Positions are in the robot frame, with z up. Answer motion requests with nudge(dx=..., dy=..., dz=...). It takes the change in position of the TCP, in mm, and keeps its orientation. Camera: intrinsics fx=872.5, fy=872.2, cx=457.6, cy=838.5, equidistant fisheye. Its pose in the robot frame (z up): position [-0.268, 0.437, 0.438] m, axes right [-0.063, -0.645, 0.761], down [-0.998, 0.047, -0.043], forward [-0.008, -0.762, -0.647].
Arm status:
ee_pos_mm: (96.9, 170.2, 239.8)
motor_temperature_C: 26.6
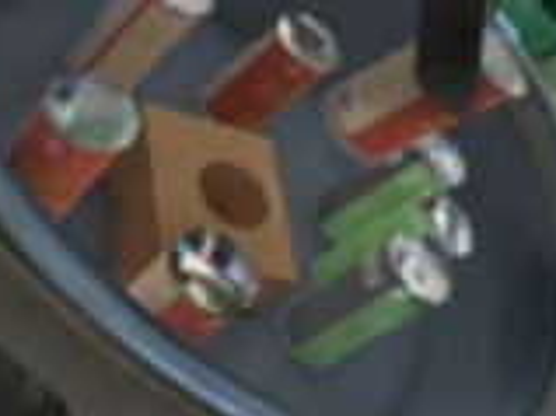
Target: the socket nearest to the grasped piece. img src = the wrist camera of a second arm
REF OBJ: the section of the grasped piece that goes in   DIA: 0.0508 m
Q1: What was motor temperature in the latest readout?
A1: 26.6 C
